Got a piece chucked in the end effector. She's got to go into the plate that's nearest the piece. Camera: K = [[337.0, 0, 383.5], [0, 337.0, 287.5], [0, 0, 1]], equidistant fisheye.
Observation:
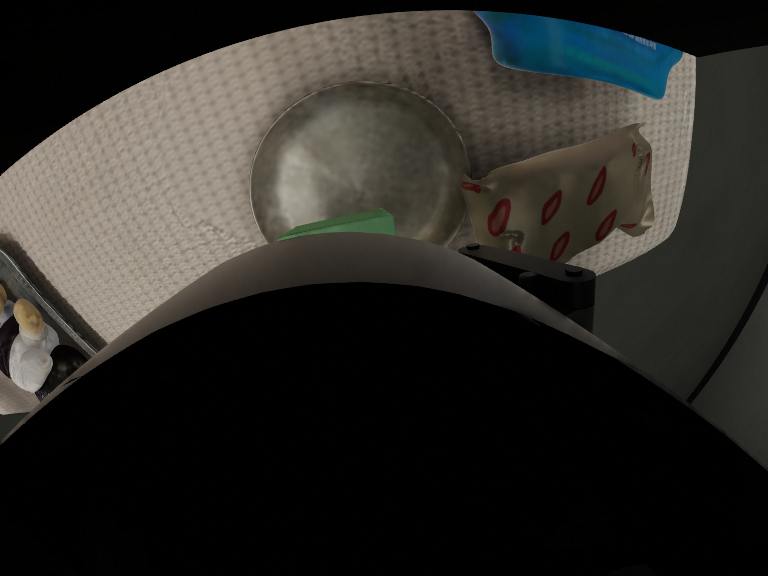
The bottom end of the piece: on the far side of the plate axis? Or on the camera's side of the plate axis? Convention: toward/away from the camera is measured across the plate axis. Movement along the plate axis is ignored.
Far side

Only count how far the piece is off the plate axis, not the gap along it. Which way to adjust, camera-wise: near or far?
Near.

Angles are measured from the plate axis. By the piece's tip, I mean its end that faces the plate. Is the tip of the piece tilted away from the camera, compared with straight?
Yes

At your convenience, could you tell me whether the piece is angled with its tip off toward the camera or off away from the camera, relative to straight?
Away

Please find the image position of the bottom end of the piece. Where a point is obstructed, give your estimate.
[347, 258]

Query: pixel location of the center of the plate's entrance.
[363, 196]

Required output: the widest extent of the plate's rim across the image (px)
219 px

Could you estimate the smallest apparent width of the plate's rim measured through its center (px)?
201 px

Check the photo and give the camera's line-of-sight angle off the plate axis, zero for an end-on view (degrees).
22°

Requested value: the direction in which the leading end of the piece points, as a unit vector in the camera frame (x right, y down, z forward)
[-0.10, -0.30, 0.95]

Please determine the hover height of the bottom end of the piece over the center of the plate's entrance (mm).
28.4 mm

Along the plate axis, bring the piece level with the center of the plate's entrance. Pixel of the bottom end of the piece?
[345, 235]

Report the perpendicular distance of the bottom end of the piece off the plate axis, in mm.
28.5 mm
